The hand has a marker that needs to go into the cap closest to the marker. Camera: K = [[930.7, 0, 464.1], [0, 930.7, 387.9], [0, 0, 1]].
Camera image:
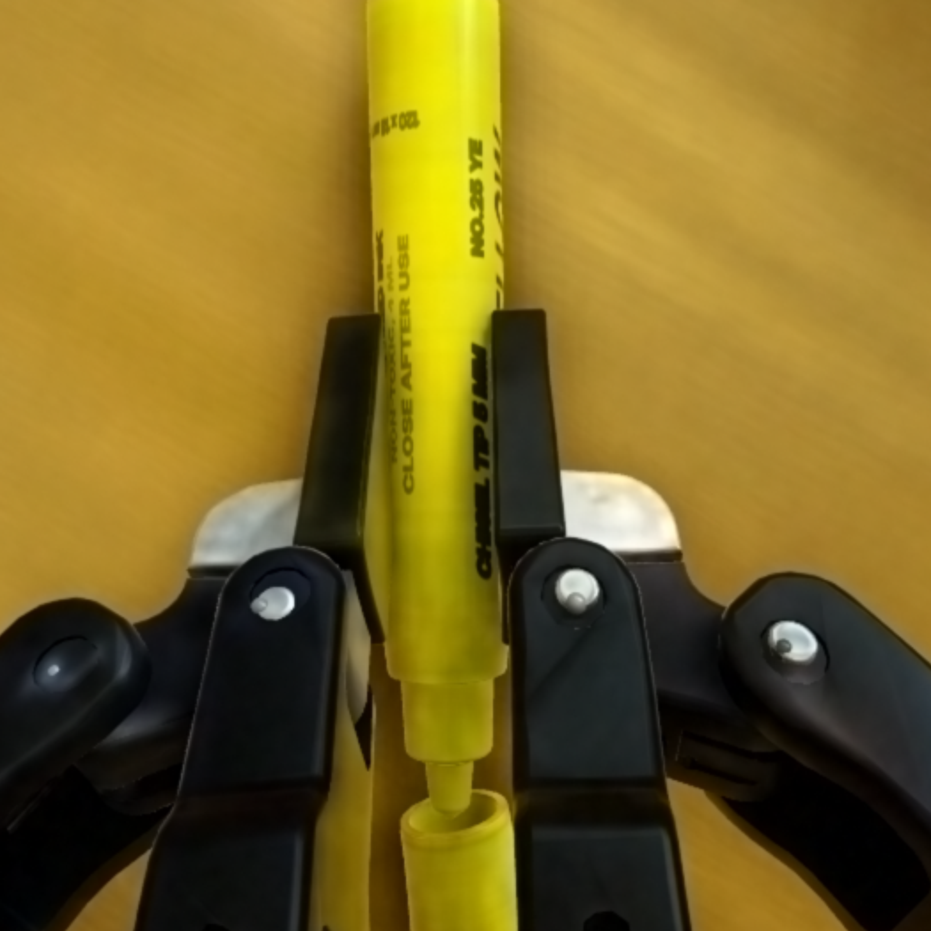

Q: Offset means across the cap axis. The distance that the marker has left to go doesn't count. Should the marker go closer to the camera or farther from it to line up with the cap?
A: Farther

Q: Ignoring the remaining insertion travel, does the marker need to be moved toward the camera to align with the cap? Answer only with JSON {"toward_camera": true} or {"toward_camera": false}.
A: {"toward_camera": false}

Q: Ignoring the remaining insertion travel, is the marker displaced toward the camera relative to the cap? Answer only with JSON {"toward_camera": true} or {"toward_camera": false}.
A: {"toward_camera": true}

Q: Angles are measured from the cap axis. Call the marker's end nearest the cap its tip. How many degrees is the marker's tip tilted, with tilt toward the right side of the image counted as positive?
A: -8°

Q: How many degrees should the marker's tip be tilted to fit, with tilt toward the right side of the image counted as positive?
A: 8°

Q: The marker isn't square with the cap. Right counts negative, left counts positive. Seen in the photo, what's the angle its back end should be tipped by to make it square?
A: 8°
